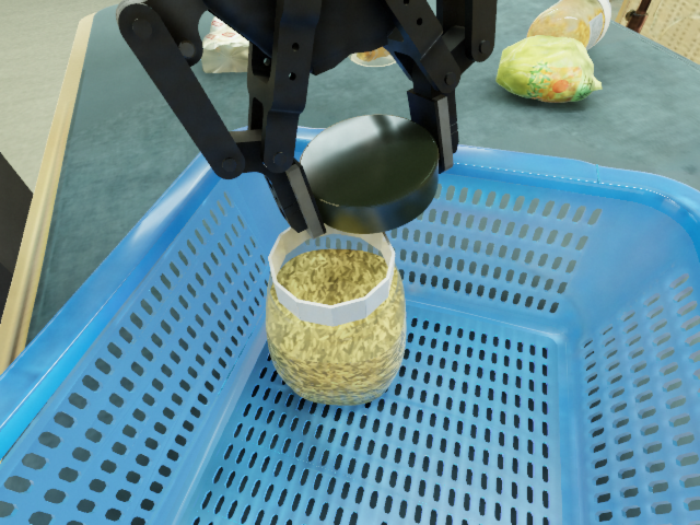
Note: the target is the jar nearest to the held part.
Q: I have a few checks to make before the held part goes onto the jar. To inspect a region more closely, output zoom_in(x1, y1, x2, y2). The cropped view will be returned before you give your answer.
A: zoom_in(250, 90, 570, 410)
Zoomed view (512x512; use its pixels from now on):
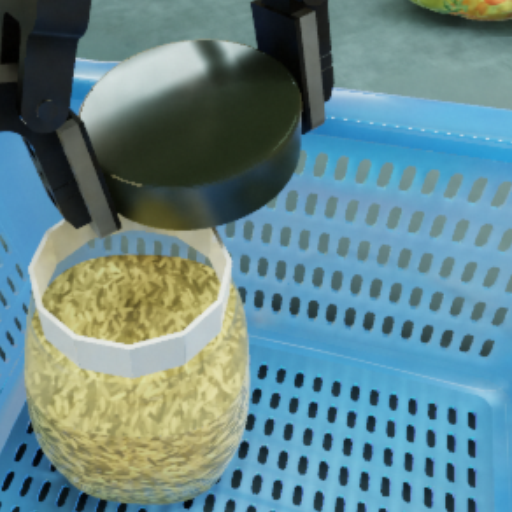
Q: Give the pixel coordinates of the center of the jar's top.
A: (129, 264)
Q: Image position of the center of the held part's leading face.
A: (193, 151)
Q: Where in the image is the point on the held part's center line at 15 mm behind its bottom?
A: (187, 113)
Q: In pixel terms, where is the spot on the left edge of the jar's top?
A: (28, 268)
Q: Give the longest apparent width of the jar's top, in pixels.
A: 203 px
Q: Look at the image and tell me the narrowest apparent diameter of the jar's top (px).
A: 151 px
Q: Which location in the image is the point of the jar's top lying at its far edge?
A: (130, 195)
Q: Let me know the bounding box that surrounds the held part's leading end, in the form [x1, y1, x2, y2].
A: [90, 84, 300, 232]
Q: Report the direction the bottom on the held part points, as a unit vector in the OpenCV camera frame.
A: [0.15, 0.59, 0.79]
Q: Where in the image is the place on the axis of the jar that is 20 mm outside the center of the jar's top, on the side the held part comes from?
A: (124, 214)
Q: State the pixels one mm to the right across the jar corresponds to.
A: 3.5
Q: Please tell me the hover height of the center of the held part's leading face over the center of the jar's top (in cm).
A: 1.12 cm
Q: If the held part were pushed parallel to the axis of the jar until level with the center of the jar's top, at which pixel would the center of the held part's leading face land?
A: (192, 179)
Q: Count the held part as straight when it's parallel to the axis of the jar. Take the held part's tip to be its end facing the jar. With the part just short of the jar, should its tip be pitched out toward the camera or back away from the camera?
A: Out toward the camera
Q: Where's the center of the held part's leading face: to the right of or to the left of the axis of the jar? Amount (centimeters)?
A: right, 1.98 cm
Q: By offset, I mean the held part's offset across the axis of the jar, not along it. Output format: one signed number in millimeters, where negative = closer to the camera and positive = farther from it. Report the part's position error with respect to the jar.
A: 34.9
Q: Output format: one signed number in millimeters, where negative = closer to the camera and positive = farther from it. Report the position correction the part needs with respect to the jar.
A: -34.9
